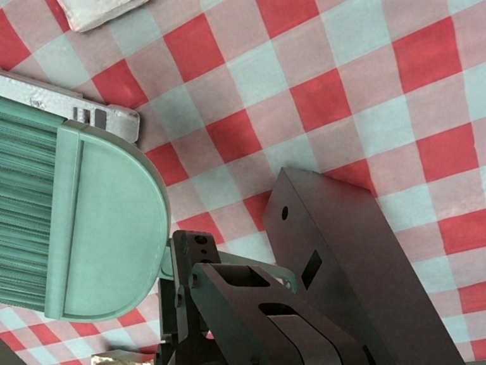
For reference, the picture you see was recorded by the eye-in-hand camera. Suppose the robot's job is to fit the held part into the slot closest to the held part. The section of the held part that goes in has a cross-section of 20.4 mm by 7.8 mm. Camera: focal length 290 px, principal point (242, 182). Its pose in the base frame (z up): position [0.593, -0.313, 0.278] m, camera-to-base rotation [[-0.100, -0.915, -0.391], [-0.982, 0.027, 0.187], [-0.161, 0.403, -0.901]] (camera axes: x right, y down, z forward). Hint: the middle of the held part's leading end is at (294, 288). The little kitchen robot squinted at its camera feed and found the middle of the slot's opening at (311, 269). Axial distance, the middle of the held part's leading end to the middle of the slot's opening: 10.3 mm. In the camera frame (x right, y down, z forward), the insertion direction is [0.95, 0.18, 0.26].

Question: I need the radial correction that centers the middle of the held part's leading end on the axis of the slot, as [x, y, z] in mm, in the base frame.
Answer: [8.4, -0.8, -7.7]
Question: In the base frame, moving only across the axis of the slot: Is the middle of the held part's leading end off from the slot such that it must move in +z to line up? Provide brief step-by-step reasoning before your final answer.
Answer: Move down in the image ≈ -11.4 mm, along [-0.74, 0.07, 0.66]
Move away from the camera ≈ 0.1 mm, along [-0.56, 0.47, -0.68]
z: -11.4 × 0.66 + 0.1 × -0.68 = -7.6 mm
Answer: No
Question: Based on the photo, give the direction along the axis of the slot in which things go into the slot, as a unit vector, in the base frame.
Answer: [-0.36, -0.88, -0.31]
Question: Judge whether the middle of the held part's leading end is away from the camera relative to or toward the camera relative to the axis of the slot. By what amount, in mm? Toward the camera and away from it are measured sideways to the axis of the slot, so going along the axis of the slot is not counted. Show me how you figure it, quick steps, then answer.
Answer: Leading end at (294, 288), slot at (311, 269)
Gap along the axis ≈ 10.3 mm
Pushed straight in, it lands at (310, 289)
Its miss has a component of 0.1 px toward the camera
Scale that way ≈ 0.86 px/mm
Offset = 0.1 / 0.86 = 0.1 mm
Answer: 0.1 mm toward
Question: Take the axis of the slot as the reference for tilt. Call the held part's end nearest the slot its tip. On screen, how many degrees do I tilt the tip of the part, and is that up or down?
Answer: 7°, up
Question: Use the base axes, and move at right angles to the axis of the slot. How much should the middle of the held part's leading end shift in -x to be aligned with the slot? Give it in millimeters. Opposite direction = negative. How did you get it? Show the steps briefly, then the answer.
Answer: Move down in the image ≈ -11.4 mm, along [-0.74, 0.07, 0.66]
Move away from the camera ≈ 0.1 mm, along [-0.56, 0.47, -0.68]
x: -11.4 × -0.74 + 0.1 × -0.56 = 8.4 mm
Answer: -8.4
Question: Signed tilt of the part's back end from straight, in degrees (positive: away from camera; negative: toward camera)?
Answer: +2°
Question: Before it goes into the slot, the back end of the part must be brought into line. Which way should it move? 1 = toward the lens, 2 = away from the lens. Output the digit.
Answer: 1
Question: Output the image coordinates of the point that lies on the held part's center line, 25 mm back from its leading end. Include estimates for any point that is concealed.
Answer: (254, 278)
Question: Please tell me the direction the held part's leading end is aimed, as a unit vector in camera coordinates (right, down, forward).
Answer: [0.94, 0.28, 0.18]
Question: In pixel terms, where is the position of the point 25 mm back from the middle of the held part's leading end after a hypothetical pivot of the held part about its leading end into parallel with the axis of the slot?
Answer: (254, 284)
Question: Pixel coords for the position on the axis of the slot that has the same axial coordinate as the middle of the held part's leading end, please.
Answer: (295, 267)
